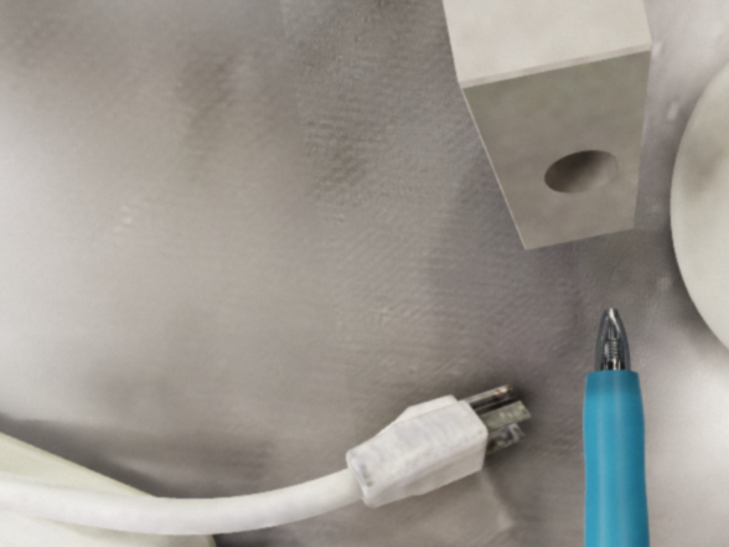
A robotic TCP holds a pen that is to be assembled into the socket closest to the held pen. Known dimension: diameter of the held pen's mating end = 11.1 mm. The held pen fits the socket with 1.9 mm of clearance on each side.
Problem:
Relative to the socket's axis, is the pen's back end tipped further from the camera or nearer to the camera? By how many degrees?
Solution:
Nearer, 4°

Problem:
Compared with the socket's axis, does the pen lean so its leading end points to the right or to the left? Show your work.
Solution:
Leading end at (610, 310)
30 mm back along its center line: (615, 473)
If it were straight, that would be at (643, 470)
The difference has a component of 27.8 px to the left
At about 5.6 px/mm, that's 27.8 / 5.6 = 5.0 mm
Its back end leans asin(5.0 / 30) = 10° that way, so its leading end points to the right
Answer: Right

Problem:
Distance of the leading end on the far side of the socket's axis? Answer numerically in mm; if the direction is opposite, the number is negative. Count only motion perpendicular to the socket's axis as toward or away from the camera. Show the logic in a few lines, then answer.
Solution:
Leading end at (610, 310), socket at (581, 173)
Gap along the axis ≈ 29.0 mm
Pushed straight in, it lands at (580, 164)
Its miss has a component of 8.4 px nearer to the camera
Scale that way ≈ 2.73 px/mm
Offset = 8.4 / 2.73 = 3.1 mm
Answer: -3.1
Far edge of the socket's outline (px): (585, 191)
